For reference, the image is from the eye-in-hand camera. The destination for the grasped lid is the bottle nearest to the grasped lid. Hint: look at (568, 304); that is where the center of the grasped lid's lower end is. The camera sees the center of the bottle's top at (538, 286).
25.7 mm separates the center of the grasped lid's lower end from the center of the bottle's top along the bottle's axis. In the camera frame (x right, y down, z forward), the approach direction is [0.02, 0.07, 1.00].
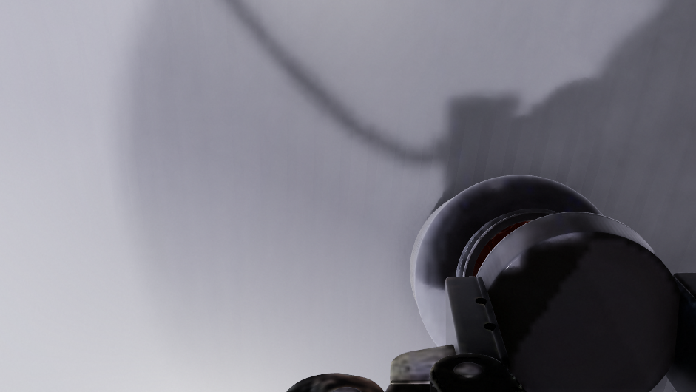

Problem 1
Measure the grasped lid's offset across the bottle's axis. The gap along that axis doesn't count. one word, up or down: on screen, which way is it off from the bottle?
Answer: down
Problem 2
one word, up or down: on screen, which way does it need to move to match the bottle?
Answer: up
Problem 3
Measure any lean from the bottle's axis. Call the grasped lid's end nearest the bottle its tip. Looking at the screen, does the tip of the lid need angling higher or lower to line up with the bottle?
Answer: Lower
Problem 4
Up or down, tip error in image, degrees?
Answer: Up 20°
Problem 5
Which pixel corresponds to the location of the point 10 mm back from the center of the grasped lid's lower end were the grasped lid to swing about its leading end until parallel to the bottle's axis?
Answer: (579, 309)
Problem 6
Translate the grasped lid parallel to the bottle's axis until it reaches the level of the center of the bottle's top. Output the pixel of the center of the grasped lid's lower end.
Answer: (544, 295)
